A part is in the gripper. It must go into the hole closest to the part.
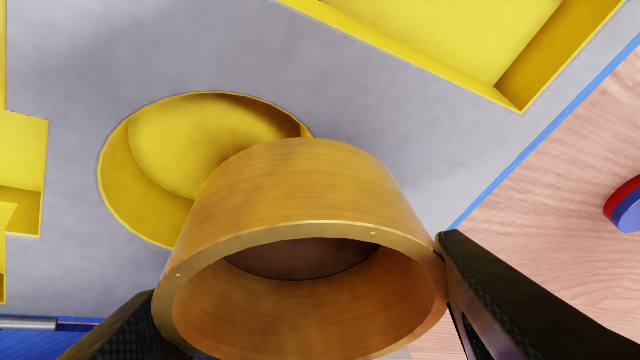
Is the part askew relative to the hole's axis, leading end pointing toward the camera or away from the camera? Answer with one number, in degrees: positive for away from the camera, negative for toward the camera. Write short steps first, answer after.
Leading end at (300, 217)
20 mm back along its center line: (305, 289)
If it were straight, that would be at (316, 288)
The difference has a component of 0.5 px away from the camera
At about 2.58 px/mm, that's 0.5 / 2.58 = 0.2 mm
Its tail end leans asin(0.2 / 20) = 1° that way, so its leading end points toward the camera
Final answer: -1

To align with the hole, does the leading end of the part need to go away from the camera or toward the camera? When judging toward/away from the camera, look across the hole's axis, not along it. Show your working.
Leading end at (300, 217), hole at (220, 189)
Gap along the axis ≈ 15.9 mm
Pushed straight in, it lands at (291, 175)
Its miss has a component of 5.3 px toward the camera
Scale that way ≈ 2.67 px/mm
Offset = 5.3 / 2.67 = 2.0 mm
Final answer: Away

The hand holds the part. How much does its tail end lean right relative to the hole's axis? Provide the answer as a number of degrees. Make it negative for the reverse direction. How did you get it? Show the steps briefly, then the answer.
Leading end at (300, 217)
20 mm back along its center line: (305, 289)
If it were straight, that would be at (316, 288)
The difference has a component of 10.8 px left
At about 4.76 px/mm, that's 10.8 / 4.76 = 2.3 mm
Its tail end leans asin(2.3 / 20) = 7° that way, so its leading end points right
Final answer: -7

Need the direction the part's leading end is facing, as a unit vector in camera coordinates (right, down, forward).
[-0.09, -0.68, 0.73]
